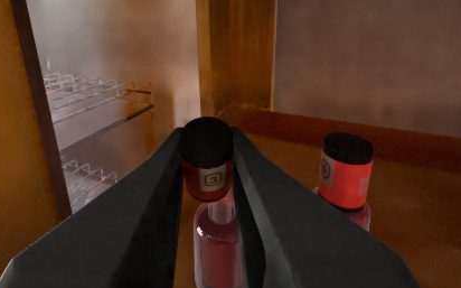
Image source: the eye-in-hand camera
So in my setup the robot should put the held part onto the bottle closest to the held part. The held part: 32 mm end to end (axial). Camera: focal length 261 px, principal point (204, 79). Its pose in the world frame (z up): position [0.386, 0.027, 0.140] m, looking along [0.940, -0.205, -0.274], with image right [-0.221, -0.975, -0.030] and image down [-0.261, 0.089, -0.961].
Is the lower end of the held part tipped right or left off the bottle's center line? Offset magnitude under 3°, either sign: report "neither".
neither

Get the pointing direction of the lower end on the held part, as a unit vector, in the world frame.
[0.38, -0.08, -0.92]

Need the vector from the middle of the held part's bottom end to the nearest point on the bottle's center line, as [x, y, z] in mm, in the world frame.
[-1.1, -6.1, 0.0]

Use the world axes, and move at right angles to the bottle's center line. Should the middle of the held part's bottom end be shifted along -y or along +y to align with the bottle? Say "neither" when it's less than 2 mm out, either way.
-y

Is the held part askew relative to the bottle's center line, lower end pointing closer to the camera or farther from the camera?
Farther

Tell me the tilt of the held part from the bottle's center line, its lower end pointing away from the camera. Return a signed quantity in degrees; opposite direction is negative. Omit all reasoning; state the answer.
23
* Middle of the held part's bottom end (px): (208, 179)
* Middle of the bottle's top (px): (221, 193)
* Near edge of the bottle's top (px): (222, 203)
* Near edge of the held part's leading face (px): (207, 202)
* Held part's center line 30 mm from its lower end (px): (206, 138)
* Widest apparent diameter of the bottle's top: 28 px
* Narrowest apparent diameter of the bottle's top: 19 px
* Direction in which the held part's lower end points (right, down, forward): [0.02, 0.78, 0.63]
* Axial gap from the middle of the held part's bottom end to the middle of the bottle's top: 0.008 m
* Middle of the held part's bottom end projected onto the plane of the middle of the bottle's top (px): (208, 194)
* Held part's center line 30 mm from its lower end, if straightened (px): (206, 120)
